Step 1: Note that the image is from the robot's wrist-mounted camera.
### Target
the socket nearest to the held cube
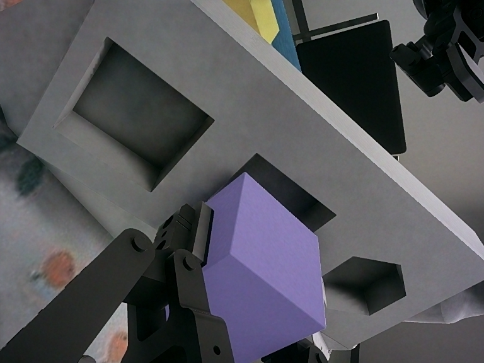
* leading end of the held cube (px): [245, 232]
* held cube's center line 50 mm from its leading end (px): [232, 320]
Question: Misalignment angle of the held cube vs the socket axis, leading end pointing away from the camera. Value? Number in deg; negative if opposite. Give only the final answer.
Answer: 0
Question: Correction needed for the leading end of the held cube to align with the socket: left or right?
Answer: right
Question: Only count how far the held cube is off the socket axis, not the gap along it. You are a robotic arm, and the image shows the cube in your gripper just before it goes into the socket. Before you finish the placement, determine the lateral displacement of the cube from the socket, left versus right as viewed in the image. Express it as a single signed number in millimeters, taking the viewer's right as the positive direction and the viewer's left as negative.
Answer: -7.5 mm
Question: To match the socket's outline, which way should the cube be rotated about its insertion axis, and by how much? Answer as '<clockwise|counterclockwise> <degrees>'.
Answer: counterclockwise 5
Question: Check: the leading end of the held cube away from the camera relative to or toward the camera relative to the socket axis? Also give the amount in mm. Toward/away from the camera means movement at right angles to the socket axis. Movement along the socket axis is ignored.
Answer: away, 7.4 mm
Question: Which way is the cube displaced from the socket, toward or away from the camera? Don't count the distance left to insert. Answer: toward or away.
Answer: away
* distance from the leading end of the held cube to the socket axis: 10.6 mm
